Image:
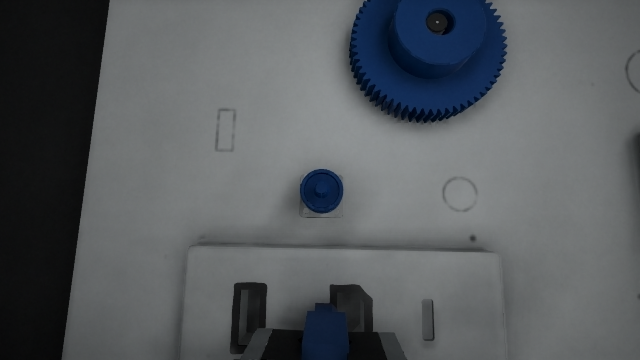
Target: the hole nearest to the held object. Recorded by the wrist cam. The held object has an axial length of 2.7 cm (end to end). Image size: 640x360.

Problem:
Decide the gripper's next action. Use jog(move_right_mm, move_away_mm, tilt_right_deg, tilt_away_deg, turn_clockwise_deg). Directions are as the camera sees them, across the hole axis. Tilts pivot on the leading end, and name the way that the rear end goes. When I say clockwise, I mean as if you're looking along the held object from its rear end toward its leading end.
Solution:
jog(9.0, -1.0, 2, -7, 0)
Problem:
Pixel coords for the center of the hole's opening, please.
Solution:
(350, 319)
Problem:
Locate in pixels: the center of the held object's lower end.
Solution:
(326, 326)
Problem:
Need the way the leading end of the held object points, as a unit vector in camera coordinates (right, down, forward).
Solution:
[0.04, 0.00, 1.00]
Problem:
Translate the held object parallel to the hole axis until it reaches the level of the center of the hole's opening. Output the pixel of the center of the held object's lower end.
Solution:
(326, 325)
